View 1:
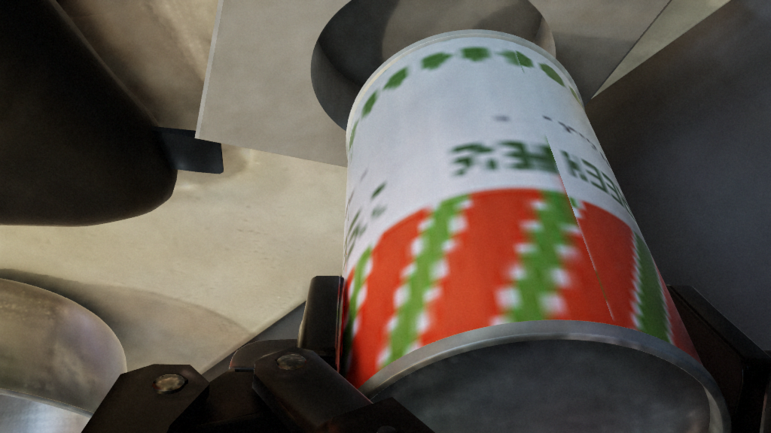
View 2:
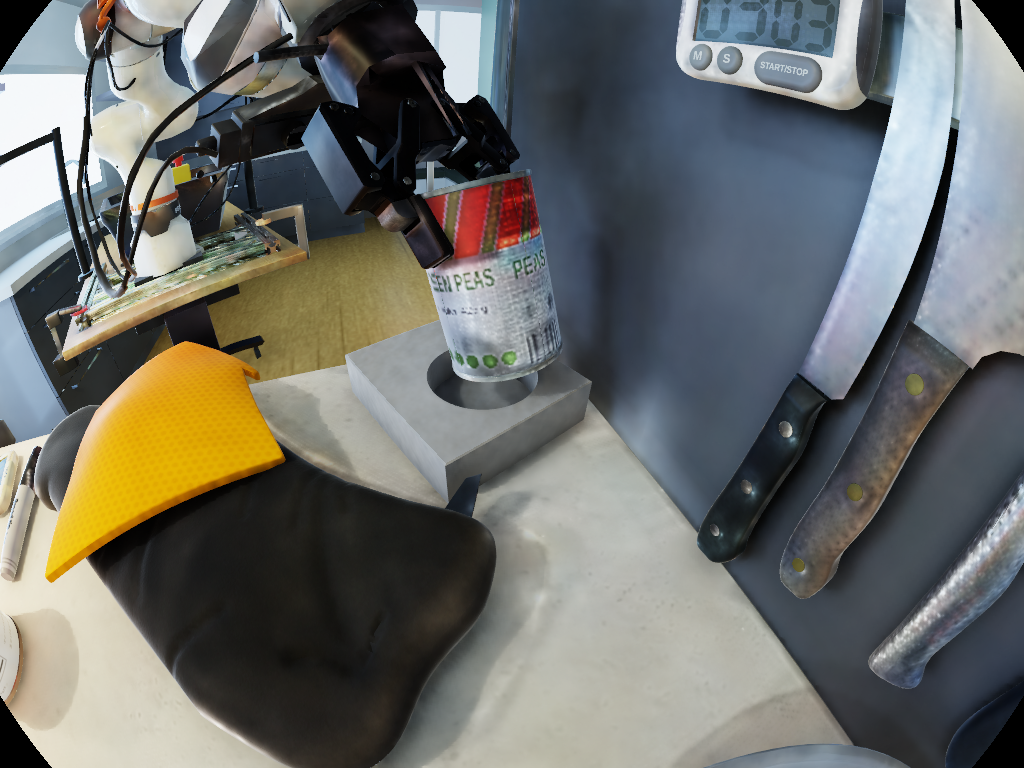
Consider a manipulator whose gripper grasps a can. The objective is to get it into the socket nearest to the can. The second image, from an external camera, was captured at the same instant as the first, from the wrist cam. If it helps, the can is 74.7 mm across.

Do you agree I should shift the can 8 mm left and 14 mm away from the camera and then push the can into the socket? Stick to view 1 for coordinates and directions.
Not yet. That move goes the wrong way. Tilt the can's back end 17° away from the camera, pivoting on its leading end. Shift the can 8 mm left and 14 mm toward the camera. Then guide it straight in.
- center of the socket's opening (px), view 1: [432, 75]
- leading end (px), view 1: [464, 140]
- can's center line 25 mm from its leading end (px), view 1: [473, 187]
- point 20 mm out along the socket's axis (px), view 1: [436, 123]
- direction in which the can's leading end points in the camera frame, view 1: [-0.01, -0.63, 0.78]
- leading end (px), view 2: [507, 353]
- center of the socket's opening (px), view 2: [482, 373]
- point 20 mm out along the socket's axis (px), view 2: [482, 348]
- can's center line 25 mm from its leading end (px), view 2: [499, 318]
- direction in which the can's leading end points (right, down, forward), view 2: [0.20, 0.85, 0.48]
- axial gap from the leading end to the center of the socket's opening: 16 mm
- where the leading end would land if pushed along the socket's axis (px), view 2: [506, 372]
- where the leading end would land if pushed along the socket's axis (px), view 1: [460, 104]
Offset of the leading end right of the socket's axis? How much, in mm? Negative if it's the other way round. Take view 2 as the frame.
16
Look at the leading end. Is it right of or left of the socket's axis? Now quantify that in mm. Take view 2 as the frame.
16 mm right
